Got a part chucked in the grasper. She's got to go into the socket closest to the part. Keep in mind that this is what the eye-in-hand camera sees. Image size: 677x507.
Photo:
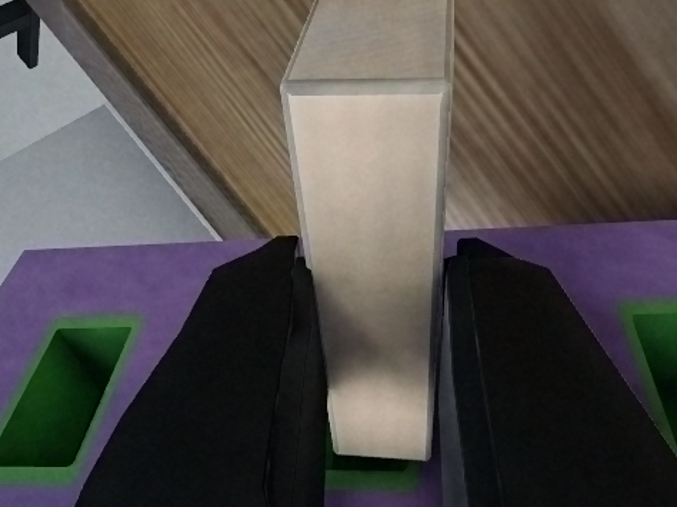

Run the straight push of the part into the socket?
No. Swing the part's back end 4 degrees left, pivoting on its leading end. Turn it 2 degrees counterclockwise, as seen from its back end. Move the part 0.005 m left and 0.001 m away from the camera. Then push it straight in.
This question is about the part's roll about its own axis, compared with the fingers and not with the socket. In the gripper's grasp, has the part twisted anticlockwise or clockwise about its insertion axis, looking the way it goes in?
Clockwise
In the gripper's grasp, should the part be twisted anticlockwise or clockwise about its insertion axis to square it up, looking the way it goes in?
Anticlockwise
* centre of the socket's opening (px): [362, 388]
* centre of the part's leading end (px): [388, 382]
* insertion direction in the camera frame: [0.13, 0.72, 0.68]
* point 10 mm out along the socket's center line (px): [355, 351]
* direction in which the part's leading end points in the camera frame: [0.07, 0.74, 0.67]
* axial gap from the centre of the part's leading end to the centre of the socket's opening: 0.001 m
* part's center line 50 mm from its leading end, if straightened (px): [353, 123]
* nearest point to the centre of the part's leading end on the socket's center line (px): [361, 383]
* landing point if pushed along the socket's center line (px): [388, 386]
